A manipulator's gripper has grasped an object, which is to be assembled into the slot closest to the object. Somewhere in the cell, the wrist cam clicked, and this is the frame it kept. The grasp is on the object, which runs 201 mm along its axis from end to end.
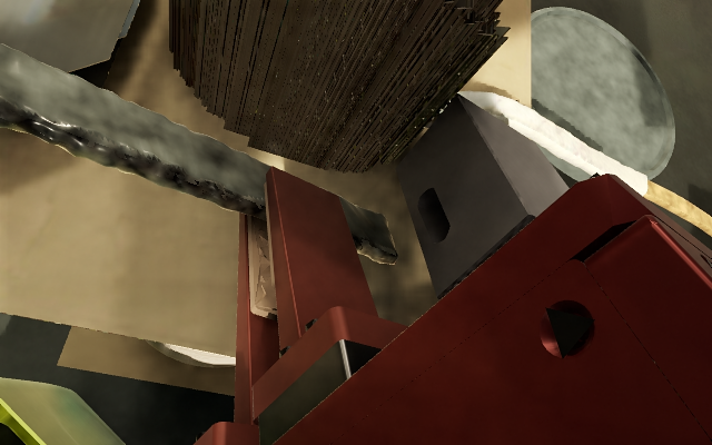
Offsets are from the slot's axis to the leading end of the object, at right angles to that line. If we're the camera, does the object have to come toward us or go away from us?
toward us

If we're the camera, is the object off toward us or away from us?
away from us

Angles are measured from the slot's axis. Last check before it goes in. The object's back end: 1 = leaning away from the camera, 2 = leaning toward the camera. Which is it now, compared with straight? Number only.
2

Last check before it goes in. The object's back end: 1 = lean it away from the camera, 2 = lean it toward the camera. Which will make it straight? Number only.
1

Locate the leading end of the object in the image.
(389, 241)

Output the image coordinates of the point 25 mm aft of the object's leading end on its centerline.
(331, 217)

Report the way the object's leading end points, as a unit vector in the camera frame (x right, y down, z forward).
[0.78, 0.33, 0.53]

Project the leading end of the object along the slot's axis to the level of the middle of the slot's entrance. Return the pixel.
(396, 244)

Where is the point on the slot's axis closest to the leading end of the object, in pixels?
(425, 212)

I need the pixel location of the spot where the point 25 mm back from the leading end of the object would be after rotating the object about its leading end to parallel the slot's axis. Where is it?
(328, 217)
